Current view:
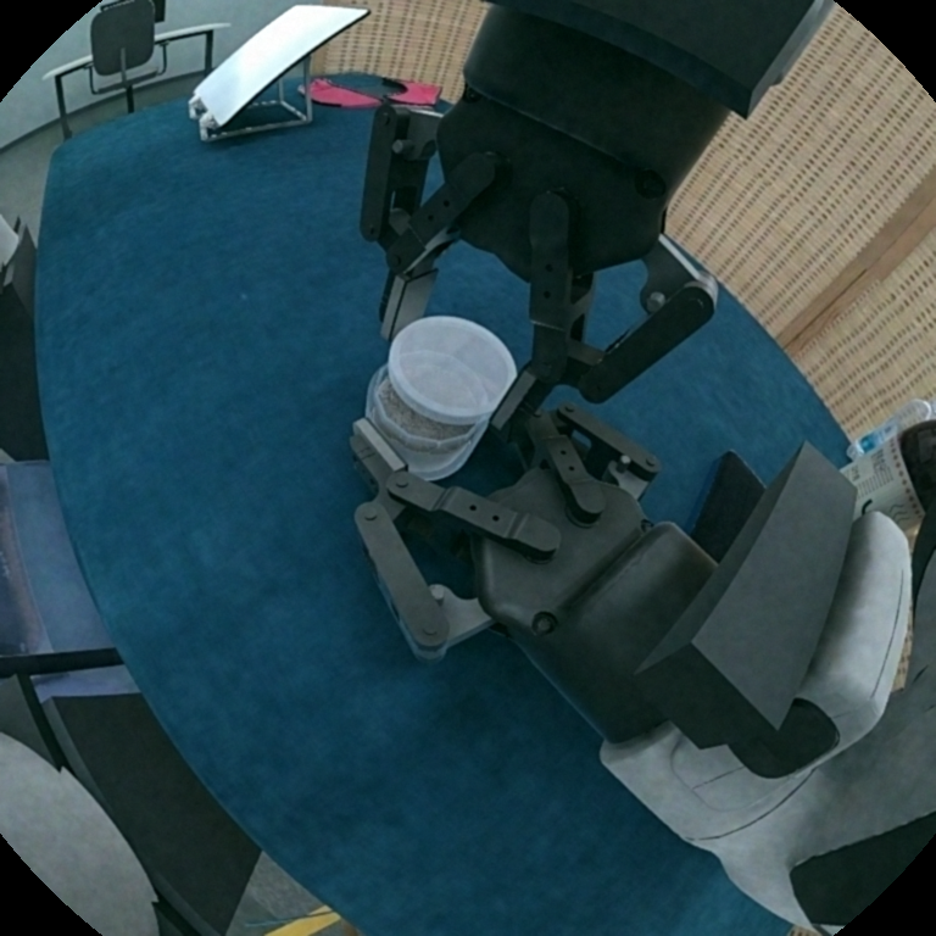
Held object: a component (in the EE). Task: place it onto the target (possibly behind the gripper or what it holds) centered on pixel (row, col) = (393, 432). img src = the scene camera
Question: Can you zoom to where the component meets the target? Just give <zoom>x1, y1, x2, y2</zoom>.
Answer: <zoom>310, 260, 550, 500</zoom>
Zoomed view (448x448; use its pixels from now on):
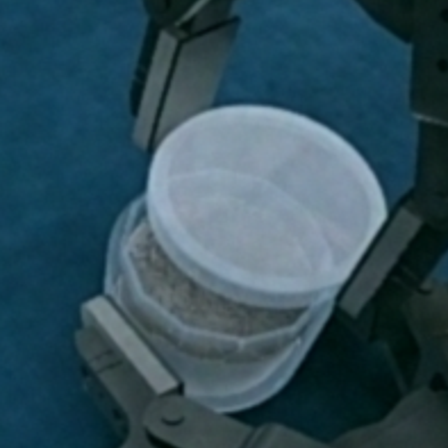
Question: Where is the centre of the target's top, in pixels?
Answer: (229, 249)
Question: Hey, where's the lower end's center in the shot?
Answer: (265, 207)
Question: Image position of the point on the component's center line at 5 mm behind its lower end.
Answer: (269, 194)
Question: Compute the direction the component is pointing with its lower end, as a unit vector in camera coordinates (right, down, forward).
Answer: [-0.26, 0.42, 0.87]
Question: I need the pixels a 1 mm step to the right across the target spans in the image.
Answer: 4.1
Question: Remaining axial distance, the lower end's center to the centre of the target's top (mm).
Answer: 3.8 mm
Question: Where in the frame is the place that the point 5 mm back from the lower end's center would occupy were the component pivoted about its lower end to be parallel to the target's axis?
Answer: (270, 194)
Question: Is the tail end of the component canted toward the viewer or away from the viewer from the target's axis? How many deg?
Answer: toward, 1°
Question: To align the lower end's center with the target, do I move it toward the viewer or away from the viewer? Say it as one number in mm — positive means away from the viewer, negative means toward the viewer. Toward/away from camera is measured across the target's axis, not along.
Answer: -13.8
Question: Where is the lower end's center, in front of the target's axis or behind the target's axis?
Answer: behind
